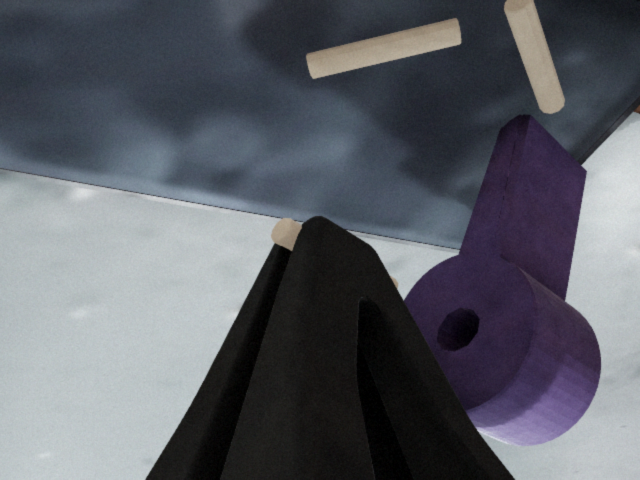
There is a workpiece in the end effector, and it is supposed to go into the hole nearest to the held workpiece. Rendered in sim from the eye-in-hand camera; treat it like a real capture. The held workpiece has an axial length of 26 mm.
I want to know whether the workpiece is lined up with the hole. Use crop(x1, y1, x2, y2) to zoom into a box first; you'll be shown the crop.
crop(210, 100, 540, 430)
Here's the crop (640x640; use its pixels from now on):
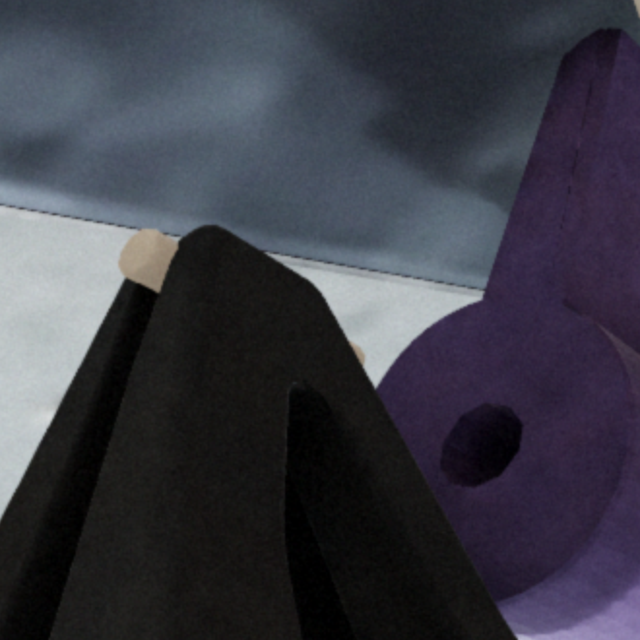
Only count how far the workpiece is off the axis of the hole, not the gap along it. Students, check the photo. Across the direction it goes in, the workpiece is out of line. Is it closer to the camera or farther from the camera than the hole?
Farther
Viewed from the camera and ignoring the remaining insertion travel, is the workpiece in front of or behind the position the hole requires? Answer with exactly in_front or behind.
behind
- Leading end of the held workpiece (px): [346, 367]
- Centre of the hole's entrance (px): [480, 444]
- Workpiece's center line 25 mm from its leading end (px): [148, 257]
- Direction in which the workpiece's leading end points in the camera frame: [0.68, 0.39, 0.62]
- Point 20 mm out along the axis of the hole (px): [351, 370]
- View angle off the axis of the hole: 39 degrees
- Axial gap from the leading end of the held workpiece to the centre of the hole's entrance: 16.8 mm
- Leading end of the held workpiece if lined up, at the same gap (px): [374, 383]
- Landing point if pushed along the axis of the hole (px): [453, 428]
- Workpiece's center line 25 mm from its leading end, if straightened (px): [151, 255]
